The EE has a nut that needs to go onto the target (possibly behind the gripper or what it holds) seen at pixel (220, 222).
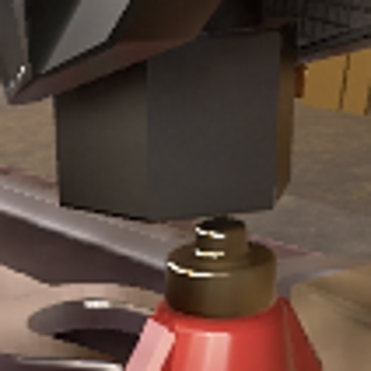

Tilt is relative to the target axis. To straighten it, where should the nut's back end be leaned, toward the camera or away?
It should be leaned toward the camera.
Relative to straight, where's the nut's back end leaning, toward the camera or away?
It's leaning away from the camera.
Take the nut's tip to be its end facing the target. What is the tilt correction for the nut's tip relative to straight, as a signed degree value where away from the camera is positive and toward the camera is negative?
+2°
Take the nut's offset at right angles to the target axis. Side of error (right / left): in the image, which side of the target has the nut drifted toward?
Left
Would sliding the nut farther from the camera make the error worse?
Yes
